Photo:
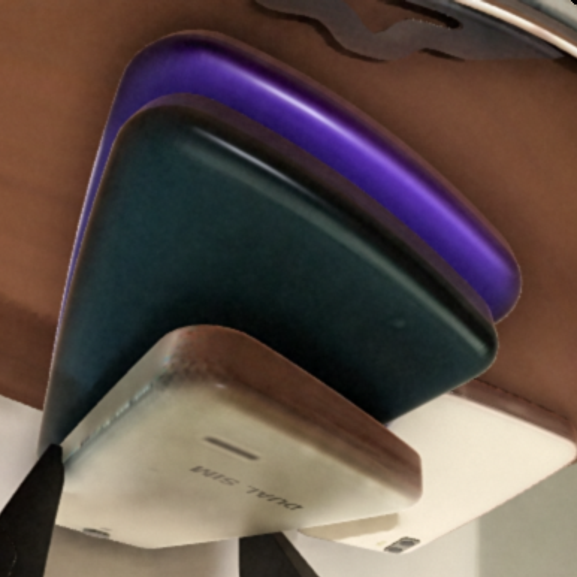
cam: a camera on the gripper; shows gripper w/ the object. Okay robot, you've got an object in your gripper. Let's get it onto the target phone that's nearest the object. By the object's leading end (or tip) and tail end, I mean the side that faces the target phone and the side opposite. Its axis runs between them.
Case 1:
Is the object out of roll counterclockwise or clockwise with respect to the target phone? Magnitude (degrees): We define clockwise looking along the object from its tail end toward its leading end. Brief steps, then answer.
Across its leading end, its midline runs from [58, 443] to [248, 508]
Matched to the target phone, that would run from [55, 449] to [257, 505]
So it's rolled about 9° clockwise
So: clockwise, 9°
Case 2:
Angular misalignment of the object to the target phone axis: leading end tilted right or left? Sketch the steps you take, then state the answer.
Leading end at [163, 479]
10 mm back along its center line: [156, 512]
If it were straight, that would be at [154, 511]
The difference has a component of 2.9 px right
At about 3.54 px/mm, that's 2.9 / 3.54 = 0.8 mm
Its tail end leans asin(0.8 / 10) = 5° that way, so its leading end points left
So: left
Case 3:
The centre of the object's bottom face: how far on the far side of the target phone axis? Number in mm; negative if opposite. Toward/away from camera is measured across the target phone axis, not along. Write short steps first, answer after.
Leading end at [163, 479], target phone at [178, 429]
Gap along the axis ≈ 7.1 mm
Pushed straight on, it lands at [169, 457]
Its miss has a component of 29.4 px away from the camera
Scale that way ≈ 1.58 px/mm
Offset = 29.4 / 1.58 = 18.6 mm
So: 18.6
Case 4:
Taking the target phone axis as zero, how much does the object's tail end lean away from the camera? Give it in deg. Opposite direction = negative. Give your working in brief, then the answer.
Leading end at [163, 479]
10 mm back along its center line: [156, 512]
If it were straight, that would be at [154, 511]
The difference has a component of 0.6 px away from the camera
At about 1.0 px/mm, that's 0.6 / 1.0 = 0.6 mm
Its tail end leans asin(0.6 / 10) = 3° that way, so its leading end points towards the camera
So: 3
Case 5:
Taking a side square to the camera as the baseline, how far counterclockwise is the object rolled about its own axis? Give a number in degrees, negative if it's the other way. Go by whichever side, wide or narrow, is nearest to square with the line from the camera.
-25
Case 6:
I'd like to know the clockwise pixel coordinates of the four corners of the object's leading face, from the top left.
[194, 301], [443, 460], [155, 528], [20, 488]
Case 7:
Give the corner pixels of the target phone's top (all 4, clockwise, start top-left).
[131, 100], [518, 361], [191, 522], [35, 465]
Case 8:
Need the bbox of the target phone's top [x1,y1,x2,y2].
[35, 100, 518, 522]
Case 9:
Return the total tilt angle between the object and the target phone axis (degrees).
6°
